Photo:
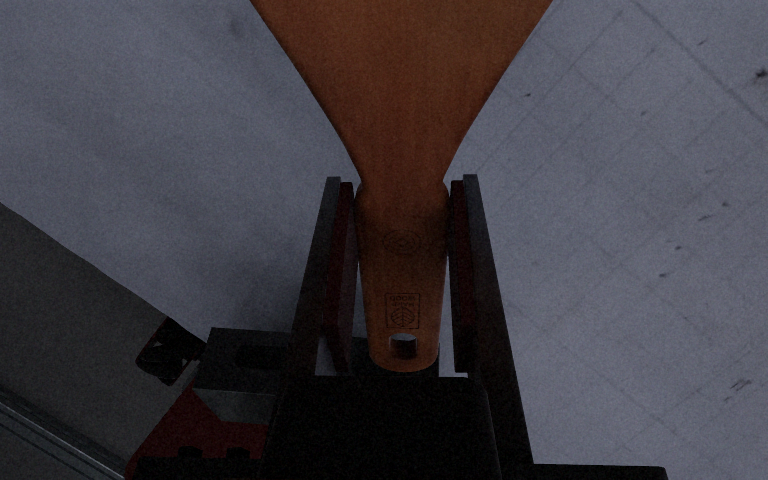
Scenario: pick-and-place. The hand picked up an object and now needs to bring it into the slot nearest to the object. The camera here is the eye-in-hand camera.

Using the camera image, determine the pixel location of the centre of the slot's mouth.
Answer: (385, 366)
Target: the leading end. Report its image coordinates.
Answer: (403, 364)
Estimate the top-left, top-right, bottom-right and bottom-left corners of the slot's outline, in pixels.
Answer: (353, 352), (420, 356), (418, 380), (350, 375)
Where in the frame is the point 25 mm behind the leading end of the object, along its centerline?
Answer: (403, 331)
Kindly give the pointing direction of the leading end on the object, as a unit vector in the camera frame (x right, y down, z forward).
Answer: [0.03, 0.65, 0.76]
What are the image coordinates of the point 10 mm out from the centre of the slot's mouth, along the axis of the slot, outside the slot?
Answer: (384, 355)
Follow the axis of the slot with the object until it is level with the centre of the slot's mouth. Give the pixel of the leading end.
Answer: (403, 366)
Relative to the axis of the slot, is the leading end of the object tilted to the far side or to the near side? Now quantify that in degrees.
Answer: 4° to the near side
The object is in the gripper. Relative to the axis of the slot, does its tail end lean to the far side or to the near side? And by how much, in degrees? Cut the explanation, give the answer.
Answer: 4° to the far side
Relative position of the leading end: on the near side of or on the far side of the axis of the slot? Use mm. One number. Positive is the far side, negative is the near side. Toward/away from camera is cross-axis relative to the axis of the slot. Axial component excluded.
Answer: -0.4
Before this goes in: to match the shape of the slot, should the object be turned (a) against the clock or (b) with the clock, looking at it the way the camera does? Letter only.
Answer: b
